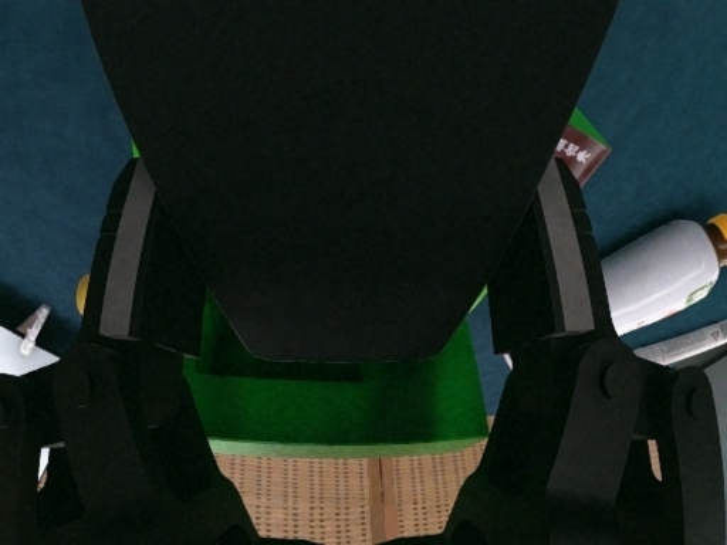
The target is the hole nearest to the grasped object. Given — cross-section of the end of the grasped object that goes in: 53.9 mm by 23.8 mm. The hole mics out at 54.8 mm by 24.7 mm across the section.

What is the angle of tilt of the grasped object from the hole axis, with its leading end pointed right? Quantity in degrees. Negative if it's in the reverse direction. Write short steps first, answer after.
Leading end at (345, 326)
50 mm back along its center line: (344, 207)
If it were straight, that would be at (382, 197)
The difference has a component of 36.1 px left
At about 5.45 px/mm, that's 36.1 / 5.45 = 6.6 mm
Its tail end leans asin(6.6 / 50) = 8° that way, so its leading end points right
Answer: 8
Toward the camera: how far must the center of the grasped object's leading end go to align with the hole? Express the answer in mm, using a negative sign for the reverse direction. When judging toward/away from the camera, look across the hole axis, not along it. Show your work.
Leading end at (345, 326), hole at (285, 341)
Gap along the axis ≈ 8.3 mm
Pushed straight in, it lands at (341, 338)
Its miss has a component of 11.2 px away from the camera
Scale that way ≈ 2.9 px/mm
Offset = 11.2 / 2.9 = 3.9 mm
Answer: 3.9
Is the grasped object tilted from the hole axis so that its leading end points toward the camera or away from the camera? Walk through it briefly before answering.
If it were straight, the grasped object would be seen about 30° from end-on
It's seen about 25° from end-on
Its tail end leans 30 - 25 = 5° toward the camera, so its leading end points away from the camera
Answer: Away
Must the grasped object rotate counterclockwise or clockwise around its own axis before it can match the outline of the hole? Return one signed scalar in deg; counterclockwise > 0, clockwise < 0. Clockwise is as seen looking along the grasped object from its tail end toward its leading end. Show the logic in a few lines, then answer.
Across its leading end, its midline runs from (270, 325) to (419, 325)
Matched to the hole, that would run from (270, 327) to (419, 323)
So it's rolled about 1° clockwise
Answer: 1
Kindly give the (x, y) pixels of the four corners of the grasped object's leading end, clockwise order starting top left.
(274, 291), (416, 291), (423, 362), (267, 363)
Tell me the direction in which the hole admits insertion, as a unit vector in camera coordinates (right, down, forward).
[-0.18, 0.60, 0.78]
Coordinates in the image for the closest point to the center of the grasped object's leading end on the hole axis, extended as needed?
(285, 329)
